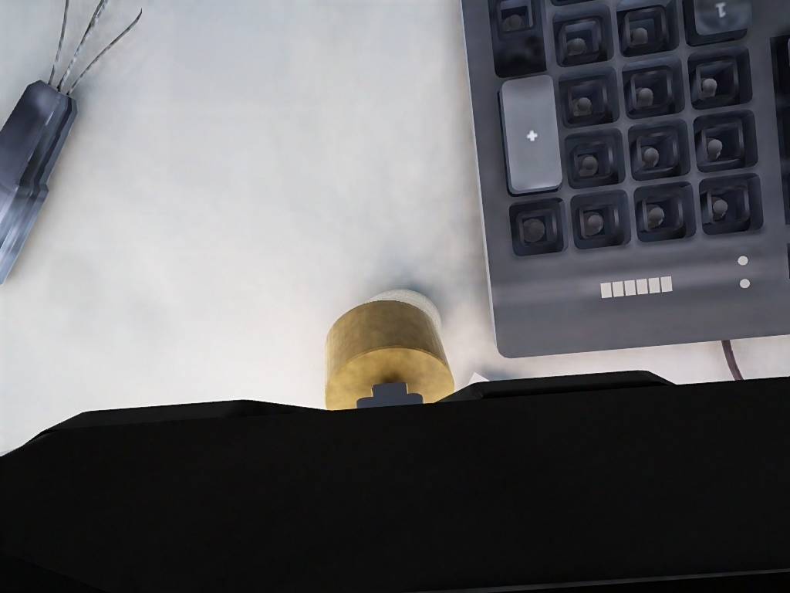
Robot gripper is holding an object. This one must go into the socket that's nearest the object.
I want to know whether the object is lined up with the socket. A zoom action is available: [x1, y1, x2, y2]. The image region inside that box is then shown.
[330, 350, 430, 450]
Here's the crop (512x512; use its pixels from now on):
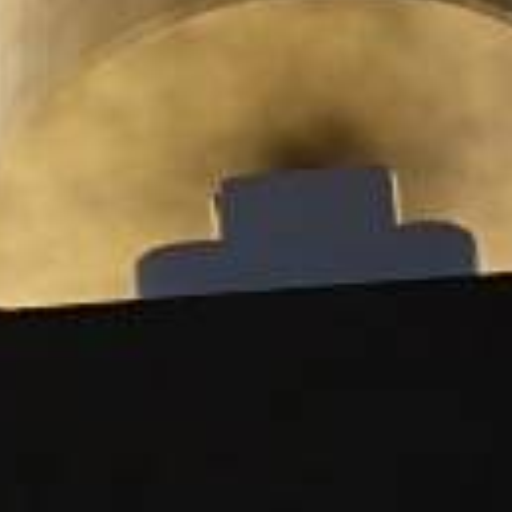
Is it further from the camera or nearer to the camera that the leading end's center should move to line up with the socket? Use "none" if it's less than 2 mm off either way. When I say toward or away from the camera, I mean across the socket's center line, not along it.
further
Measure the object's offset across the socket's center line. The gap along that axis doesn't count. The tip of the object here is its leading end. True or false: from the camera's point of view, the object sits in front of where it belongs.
True
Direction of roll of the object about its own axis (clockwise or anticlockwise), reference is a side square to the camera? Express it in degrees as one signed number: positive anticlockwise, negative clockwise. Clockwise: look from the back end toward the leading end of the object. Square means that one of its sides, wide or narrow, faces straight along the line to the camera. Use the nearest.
3
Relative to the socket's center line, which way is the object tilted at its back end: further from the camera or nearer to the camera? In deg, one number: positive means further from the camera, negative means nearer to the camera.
9
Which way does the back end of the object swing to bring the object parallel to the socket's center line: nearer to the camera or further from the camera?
nearer
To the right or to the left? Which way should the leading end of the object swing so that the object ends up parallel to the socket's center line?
left
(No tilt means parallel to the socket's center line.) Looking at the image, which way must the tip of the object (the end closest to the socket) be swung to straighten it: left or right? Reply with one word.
left
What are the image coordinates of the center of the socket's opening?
(310, 245)
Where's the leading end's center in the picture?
(311, 221)
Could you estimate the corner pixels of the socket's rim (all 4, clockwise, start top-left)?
(207, 194), (395, 164), (409, 294), (229, 323)
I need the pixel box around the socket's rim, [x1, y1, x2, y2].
[207, 164, 409, 323]
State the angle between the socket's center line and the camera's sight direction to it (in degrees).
46
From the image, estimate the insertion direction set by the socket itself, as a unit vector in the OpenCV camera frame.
[-0.12, -0.55, 0.83]
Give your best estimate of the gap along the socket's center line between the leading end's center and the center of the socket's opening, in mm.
2
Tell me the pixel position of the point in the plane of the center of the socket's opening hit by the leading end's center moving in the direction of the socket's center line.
(307, 197)
